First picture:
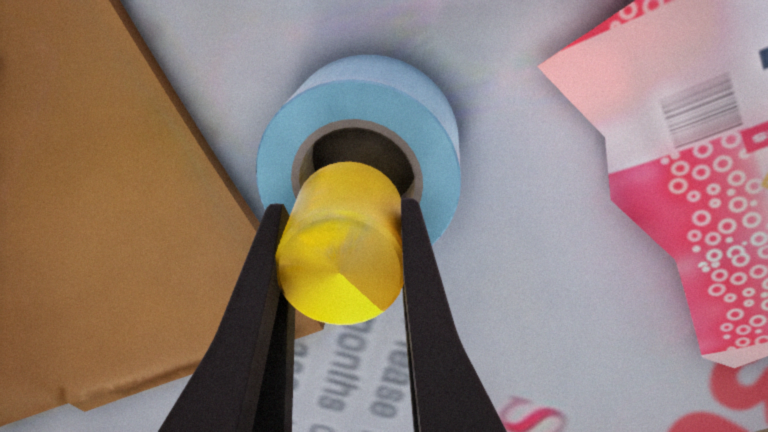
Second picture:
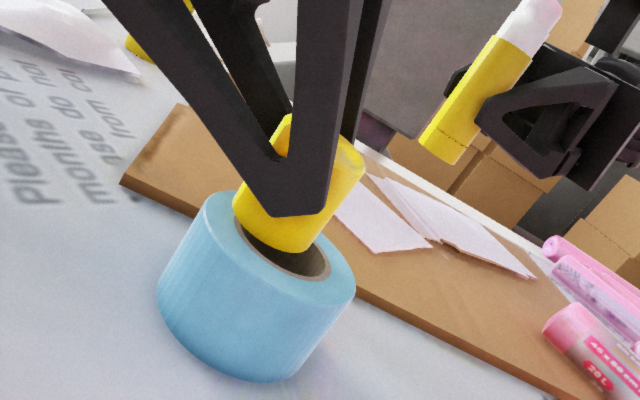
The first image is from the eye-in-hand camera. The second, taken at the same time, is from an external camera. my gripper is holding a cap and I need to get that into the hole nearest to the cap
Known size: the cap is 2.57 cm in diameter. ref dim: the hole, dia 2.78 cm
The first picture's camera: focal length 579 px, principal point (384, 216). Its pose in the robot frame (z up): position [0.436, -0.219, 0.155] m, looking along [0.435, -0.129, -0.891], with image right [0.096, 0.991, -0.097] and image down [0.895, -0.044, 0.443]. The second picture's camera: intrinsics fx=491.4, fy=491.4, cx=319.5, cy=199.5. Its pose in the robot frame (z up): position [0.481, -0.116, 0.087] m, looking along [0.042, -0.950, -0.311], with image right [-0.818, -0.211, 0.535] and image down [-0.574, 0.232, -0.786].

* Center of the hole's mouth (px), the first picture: (356, 183)
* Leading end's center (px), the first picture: (349, 212)
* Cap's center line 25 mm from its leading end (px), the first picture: (341, 262)
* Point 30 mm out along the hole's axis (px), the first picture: (334, 244)
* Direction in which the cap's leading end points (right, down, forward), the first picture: [0.01, -0.41, 0.91]
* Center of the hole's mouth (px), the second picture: (284, 242)
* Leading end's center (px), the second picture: (272, 220)
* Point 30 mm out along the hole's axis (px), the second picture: (342, 156)
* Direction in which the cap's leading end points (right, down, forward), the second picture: [-0.54, 0.74, 0.39]
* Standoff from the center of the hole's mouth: 3 mm
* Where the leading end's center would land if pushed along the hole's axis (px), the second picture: (268, 227)
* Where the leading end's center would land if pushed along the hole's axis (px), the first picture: (350, 207)
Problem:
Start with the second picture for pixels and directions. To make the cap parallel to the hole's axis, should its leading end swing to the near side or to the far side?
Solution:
Near side
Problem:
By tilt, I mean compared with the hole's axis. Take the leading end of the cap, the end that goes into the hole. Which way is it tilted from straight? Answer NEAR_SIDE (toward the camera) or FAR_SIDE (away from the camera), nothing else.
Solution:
FAR_SIDE
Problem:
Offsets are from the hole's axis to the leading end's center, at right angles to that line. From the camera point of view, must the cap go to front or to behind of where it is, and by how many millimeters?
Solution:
To front, 3 mm
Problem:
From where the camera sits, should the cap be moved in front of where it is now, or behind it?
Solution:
in front
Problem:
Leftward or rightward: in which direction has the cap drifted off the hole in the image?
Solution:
Leftward
